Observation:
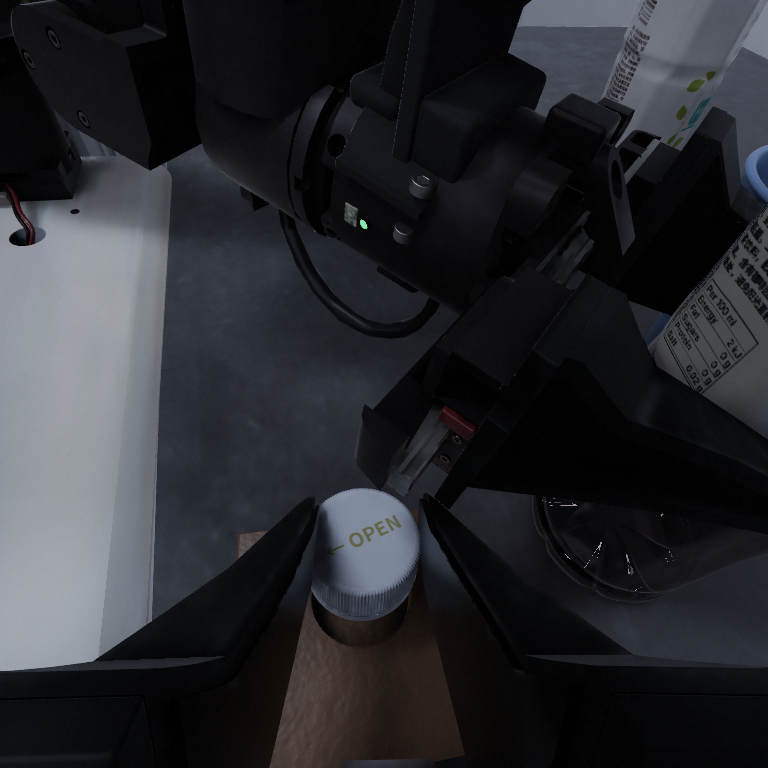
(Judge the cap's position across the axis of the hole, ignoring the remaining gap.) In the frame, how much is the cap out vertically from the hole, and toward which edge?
1.0 mm, toward the top edge
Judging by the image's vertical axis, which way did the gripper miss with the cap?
Up
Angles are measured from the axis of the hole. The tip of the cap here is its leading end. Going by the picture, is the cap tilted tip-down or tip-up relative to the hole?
tip-down
